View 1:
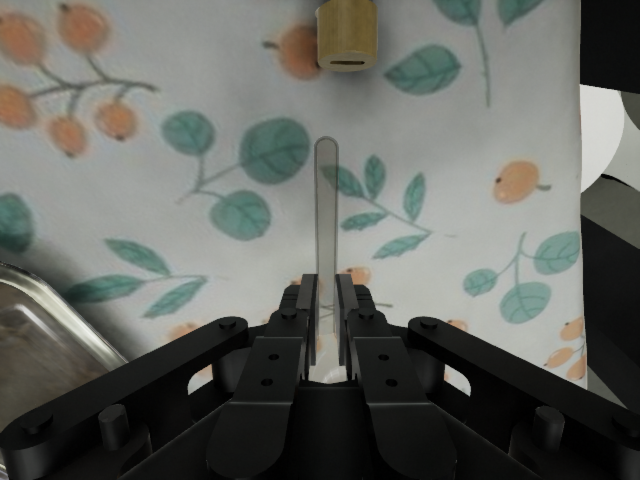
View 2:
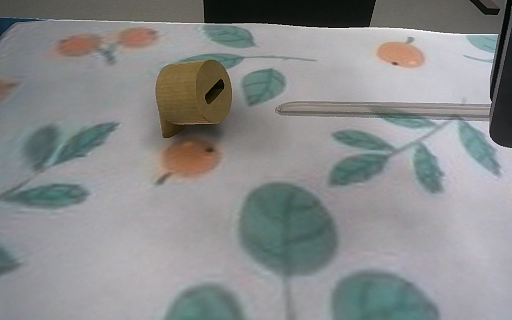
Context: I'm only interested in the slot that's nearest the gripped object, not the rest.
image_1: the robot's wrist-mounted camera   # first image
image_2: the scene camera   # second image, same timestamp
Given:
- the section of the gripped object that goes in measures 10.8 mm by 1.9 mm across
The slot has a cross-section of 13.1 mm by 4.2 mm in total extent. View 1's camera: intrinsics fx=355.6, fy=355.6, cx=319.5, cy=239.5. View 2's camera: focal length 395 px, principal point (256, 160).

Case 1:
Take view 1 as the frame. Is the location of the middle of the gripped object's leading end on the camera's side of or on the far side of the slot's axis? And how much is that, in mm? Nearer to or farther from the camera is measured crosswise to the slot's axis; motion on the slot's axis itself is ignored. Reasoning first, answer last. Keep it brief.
View 1: leading end at (326, 135), slot at (347, 62)
View 2: leading end at (276, 108), slot at (215, 91)
Let g be the gap along the axis, d the offset away from view 1's camera, and s the offset to the right in view 1
s ≈ -8.1 mm
In view 1 it looks 25.8 mm out along the axis: 0.95 g + 0.3 d + 0.01 s = 25.8
In view 2 it looks 6.3 mm across the axis (down is positive): 0.82 d - 0.58 s = 6.3
Solving: g = 26.6 mm, d = 2.0 mm
Final answer: 2.0 mm to the far side
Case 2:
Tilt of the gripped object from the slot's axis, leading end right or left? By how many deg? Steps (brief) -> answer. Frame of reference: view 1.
Leading end at (326, 135)
50 mm back along its center line: (325, 256)
If it were straight, that would be at (326, 259)
The difference has a component of 1.2 px left
At about 2.35 px/mm, that's 1.2 / 2.35 = 0.5 mm
Its back end leans asin(0.5 / 50) = 1° that way, so its leading end points right
Final answer: 1° right
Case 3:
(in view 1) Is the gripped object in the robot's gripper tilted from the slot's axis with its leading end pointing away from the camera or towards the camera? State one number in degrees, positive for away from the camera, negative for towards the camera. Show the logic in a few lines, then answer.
Leading end at (326, 135)
50 mm back along its center line: (325, 256)
If it were straight, that would be at (326, 259)
The difference has a component of 2.1 px away from the camera
At about 0.49 px/mm, that's 2.1 / 0.49 = 4.3 mm
Its back end leans asin(4.3 / 50) = 5° that way, so its leading end points towards the camera
Final answer: -5
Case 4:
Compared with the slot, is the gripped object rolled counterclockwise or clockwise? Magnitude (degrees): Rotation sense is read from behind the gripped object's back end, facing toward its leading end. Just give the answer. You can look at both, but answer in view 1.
14° clockwise
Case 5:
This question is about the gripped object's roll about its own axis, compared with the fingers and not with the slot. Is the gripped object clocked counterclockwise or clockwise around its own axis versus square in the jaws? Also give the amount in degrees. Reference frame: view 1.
20° clockwise
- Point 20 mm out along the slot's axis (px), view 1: (347, 117)
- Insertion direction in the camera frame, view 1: [-0.01, -0.99, -0.16]
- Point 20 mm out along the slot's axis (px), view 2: (265, 88)
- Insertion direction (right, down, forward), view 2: [-0.87, -0.03, 0.49]
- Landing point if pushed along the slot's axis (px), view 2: (207, 110)
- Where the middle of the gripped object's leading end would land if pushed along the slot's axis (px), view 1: (326, 65)
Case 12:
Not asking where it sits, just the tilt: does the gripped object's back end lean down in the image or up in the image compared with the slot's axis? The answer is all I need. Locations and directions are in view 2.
Down
